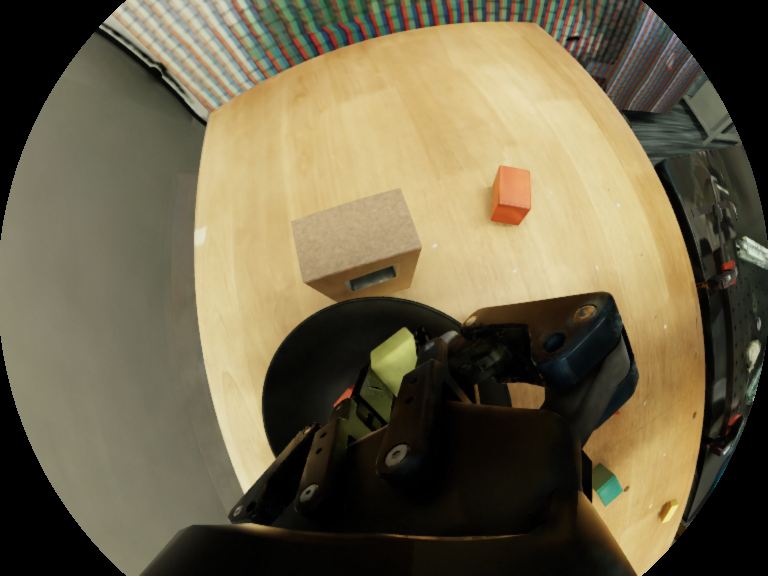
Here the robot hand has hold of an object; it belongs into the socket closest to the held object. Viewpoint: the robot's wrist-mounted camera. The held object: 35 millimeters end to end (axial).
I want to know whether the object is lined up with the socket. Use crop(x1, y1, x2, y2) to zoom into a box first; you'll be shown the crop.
crop(270, 240, 470, 440)
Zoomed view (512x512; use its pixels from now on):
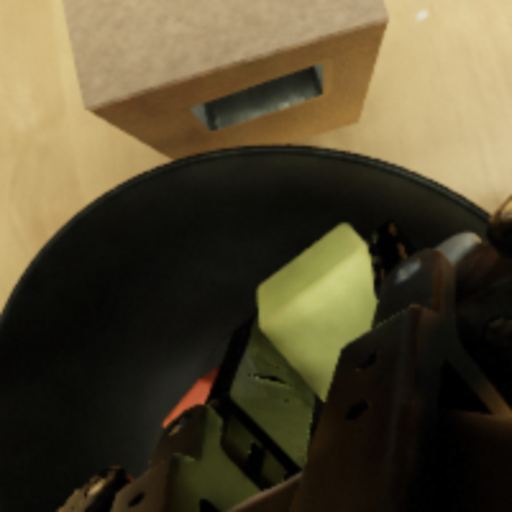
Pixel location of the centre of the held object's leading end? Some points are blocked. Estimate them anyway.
(303, 269)
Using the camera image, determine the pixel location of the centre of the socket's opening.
(261, 101)
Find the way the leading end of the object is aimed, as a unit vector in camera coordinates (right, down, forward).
[-0.64, -0.77, -0.08]
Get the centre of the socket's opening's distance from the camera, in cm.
15.5 cm
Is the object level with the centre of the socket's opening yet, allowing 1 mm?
no
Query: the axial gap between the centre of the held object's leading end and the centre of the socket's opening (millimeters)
39.0
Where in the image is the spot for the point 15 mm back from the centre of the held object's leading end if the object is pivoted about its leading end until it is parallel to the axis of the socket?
(322, 333)
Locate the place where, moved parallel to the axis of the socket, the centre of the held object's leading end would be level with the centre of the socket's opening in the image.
(254, 102)
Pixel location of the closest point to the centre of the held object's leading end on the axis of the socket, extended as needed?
(310, 267)
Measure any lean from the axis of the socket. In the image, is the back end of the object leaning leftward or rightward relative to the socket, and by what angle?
Rightward, 24°
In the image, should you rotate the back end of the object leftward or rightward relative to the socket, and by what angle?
Leftward, 24°
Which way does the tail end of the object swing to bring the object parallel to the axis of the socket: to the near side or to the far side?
near side
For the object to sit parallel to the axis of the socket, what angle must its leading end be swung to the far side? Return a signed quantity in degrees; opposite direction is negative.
+14
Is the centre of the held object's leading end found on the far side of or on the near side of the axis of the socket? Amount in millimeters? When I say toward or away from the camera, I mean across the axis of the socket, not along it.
Can't tell exactly from this view: probably between 5.0 mm to the near side and 6.0 mm to the far side. A closer look or another angle would help.
